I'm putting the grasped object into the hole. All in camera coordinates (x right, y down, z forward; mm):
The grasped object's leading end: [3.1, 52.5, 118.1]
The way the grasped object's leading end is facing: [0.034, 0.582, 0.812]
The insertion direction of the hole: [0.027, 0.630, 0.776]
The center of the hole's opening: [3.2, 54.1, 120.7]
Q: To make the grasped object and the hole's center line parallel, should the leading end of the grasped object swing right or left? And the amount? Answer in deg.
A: 0 degrees
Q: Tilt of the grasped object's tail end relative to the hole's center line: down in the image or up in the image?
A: Down
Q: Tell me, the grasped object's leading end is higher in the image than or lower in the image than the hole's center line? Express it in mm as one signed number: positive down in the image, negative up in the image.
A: 0.4
